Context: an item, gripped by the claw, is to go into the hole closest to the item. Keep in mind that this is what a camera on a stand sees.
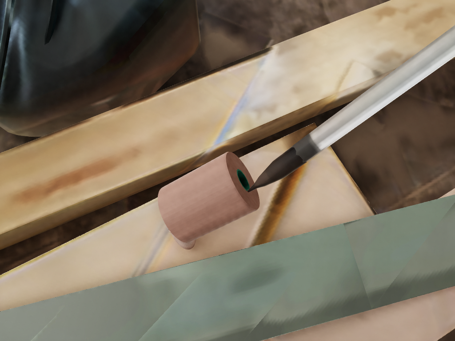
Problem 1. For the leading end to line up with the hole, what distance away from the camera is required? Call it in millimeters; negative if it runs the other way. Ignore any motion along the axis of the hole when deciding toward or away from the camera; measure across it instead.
8
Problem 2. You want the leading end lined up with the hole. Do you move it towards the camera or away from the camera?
away
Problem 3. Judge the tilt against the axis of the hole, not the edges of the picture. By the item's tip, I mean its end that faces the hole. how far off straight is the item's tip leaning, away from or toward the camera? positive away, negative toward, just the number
+4°
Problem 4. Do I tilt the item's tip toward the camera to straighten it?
Yes.
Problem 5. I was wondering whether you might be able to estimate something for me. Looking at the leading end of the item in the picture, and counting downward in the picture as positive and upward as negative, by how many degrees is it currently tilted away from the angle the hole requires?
+9°
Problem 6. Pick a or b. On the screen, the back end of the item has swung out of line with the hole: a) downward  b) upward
b
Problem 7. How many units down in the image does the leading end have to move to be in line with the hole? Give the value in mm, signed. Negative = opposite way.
-5
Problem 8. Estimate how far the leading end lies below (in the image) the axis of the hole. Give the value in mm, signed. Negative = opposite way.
5
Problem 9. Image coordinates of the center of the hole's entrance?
(243, 180)
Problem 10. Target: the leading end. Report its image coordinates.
(248, 191)
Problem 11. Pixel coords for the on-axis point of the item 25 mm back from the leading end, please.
(300, 153)
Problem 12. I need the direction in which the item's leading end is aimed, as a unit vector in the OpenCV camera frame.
[-0.74, 0.57, 0.37]
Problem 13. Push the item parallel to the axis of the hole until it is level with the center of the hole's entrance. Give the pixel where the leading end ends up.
(243, 193)
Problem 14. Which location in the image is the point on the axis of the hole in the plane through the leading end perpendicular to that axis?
(247, 177)
